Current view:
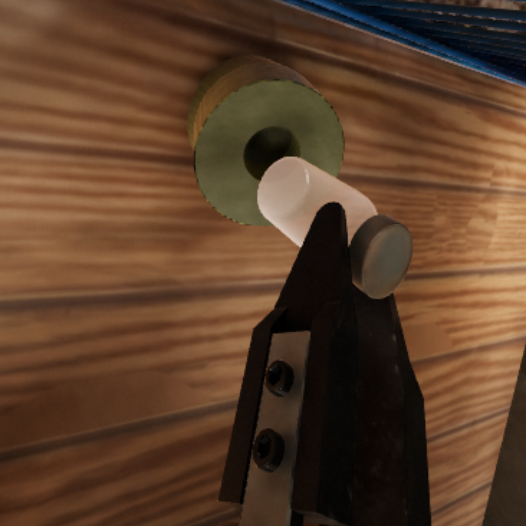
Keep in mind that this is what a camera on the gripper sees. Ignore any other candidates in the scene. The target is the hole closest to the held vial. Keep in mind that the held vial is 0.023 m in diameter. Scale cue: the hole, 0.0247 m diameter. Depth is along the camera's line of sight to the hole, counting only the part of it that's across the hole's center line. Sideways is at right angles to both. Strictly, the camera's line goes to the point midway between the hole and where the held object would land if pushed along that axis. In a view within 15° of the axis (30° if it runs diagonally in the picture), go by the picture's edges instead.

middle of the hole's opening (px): (272, 154)
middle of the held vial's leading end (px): (283, 186)
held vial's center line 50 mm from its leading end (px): (384, 258)
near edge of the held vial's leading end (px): (274, 160)
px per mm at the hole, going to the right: 2.4
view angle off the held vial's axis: 41 degrees
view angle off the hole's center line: 26 degrees
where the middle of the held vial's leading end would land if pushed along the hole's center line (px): (269, 151)
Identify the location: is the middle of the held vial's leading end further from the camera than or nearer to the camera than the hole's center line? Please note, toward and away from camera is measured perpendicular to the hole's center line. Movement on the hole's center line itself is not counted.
nearer
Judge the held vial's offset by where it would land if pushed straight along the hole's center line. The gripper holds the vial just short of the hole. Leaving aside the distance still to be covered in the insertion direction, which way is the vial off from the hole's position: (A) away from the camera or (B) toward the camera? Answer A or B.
B
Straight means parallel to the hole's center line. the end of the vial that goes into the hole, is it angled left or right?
left
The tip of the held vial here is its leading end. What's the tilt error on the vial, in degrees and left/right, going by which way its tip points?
21° left
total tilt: 22 degrees
